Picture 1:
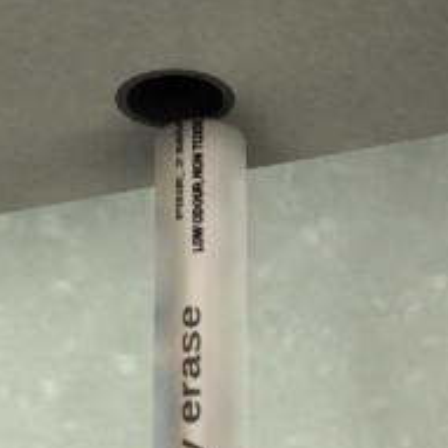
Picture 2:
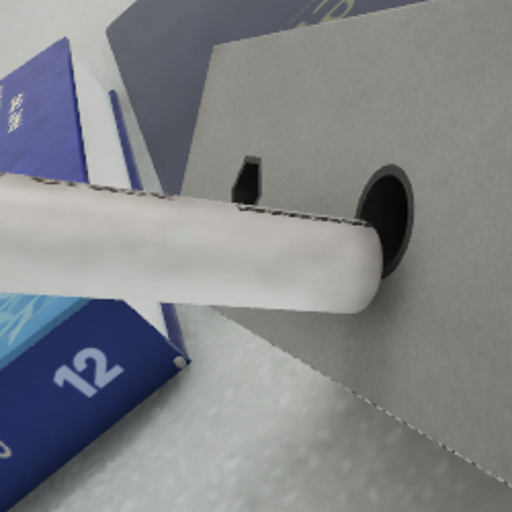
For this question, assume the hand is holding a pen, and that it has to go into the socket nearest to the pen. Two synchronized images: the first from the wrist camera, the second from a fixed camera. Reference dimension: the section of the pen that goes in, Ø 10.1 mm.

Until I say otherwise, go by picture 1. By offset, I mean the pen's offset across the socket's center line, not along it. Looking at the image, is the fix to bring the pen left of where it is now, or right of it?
The fix is to bring it left.
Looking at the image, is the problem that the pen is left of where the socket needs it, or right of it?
It's right of it.
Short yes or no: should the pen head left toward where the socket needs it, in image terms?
Yes
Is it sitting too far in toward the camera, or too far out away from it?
Too far out away from it
